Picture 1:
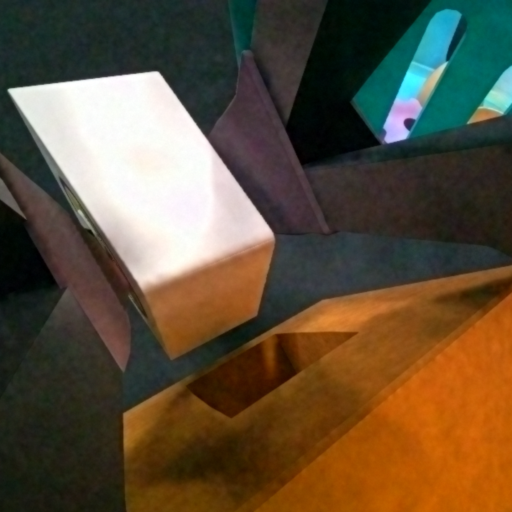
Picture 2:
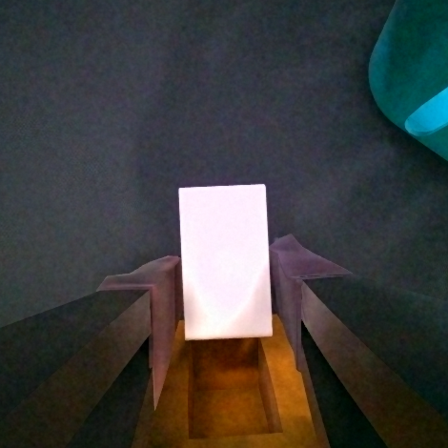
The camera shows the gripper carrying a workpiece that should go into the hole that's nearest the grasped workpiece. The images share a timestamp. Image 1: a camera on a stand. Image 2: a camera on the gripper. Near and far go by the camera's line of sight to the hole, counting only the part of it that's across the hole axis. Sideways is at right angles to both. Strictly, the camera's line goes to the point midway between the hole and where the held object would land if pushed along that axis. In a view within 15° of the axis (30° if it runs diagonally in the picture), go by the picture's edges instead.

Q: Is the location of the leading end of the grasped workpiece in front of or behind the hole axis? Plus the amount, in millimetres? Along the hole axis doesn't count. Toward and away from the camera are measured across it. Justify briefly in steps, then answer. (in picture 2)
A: Picture 2: leading end at (226, 322), hole at (229, 376)
Picture 1: leading end at (217, 308), hole at (260, 362)
Let g be the gap along the axis, d the offset away from picture 2's camera, and s the offset to the right in picture 2
s ≈ -0.3 mm
In picture 2 it looks 14.6 mm out along the axis: 0.74 g + 0.67 d = 14.6
In picture 1 it looks 13.2 mm out along the axis: 0.98 g + 0.2 d + 0.04 s = 13.2
Solving: g = 11.7 mm, d = 8.9 mm
Answer: Behind, 8.9 mm

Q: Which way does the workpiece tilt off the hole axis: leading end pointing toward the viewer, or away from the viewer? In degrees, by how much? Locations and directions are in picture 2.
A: Toward, 22°

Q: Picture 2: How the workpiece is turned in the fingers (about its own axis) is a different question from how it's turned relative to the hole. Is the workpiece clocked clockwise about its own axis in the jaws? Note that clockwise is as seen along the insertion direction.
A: No
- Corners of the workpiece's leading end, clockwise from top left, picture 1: (143, 292), (277, 237), (256, 317), (172, 362)
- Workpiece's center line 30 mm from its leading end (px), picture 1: (134, 188)
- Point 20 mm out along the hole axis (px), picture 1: (202, 262)
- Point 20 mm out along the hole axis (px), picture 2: (226, 315)
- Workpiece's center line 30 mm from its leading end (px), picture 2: (221, 218)
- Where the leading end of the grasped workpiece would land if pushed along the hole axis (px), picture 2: (227, 355)
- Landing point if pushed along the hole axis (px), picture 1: (247, 359)
